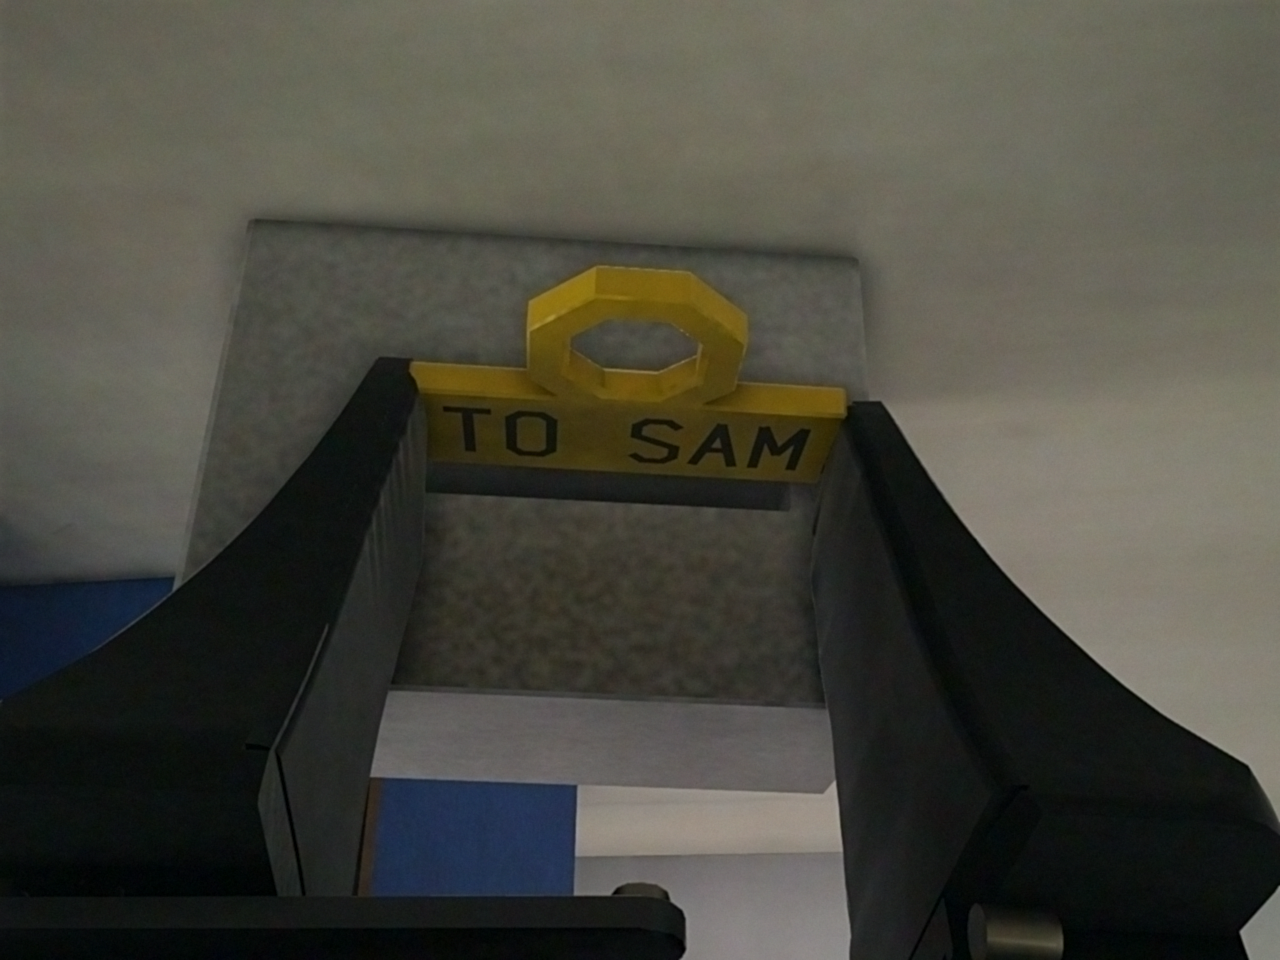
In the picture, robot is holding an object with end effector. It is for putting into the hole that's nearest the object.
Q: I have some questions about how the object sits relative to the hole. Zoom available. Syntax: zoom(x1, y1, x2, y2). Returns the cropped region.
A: zoom(290, 0, 1030, 740)
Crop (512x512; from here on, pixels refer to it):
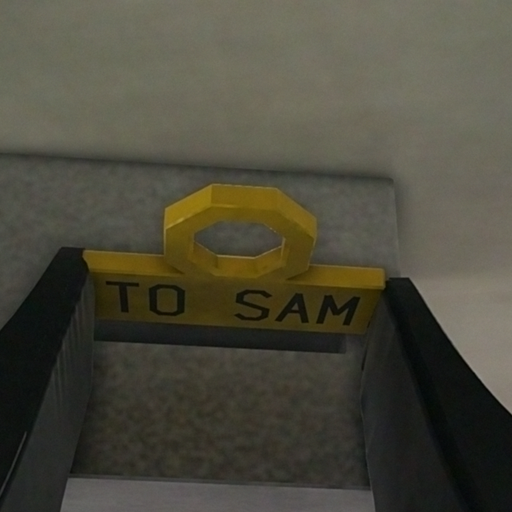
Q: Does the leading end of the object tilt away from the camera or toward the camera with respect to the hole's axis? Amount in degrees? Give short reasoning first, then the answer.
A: Leading end at (228,317)
30 mm back along its center line: (240,223)
If it were straight, that would be at (241,223)
The difference has a component of 0.5 px toward the camera
At about 5.47 px/mm, that's 0.5 / 5.47 = 0.1 mm
Its rear end leans asin(0.1 / 30) = 0° that way
=> 0 deg
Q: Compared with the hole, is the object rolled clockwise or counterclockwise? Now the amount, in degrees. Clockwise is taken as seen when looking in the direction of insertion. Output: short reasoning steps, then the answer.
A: Across its leading end, its midline runs from (92,309) to (362,325)
Matched to the hole, that would run from (92,310) to (362,324)
So it's rolled about 0°
=> 0 deg
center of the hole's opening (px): (212,335)
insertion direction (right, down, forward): [-0.08, 0.46, 0.88]
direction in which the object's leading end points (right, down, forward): [-0.07, 0.46, 0.89]
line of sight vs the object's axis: 29 deg
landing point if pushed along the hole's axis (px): (226,336)
